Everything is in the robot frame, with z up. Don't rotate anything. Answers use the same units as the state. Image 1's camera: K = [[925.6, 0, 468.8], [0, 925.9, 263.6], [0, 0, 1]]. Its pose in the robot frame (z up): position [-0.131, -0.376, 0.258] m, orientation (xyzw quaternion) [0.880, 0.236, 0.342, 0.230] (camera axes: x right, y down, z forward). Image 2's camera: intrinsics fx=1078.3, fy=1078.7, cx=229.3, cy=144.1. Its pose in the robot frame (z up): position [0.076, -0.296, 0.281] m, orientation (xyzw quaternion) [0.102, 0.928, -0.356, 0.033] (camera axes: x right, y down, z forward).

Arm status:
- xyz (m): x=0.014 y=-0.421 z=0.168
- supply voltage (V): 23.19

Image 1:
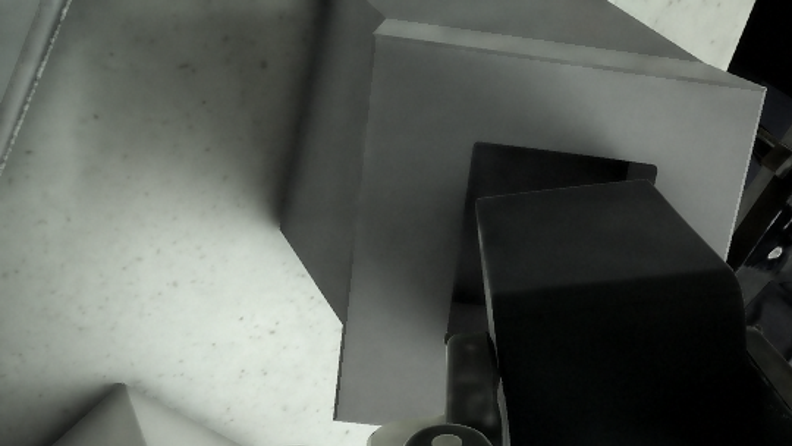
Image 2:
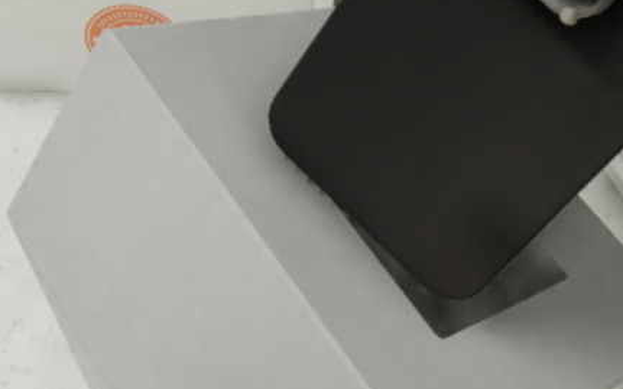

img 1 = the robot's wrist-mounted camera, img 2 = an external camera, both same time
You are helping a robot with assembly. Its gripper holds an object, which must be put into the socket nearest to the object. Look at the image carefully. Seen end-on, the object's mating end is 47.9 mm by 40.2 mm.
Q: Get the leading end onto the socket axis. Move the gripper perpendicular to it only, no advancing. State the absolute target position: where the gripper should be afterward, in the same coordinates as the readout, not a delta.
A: x=0.009 y=-0.420 z=0.165

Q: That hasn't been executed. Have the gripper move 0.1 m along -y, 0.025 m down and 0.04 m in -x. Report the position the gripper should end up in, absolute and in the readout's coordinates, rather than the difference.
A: x=-0.026 y=-0.521 z=0.143
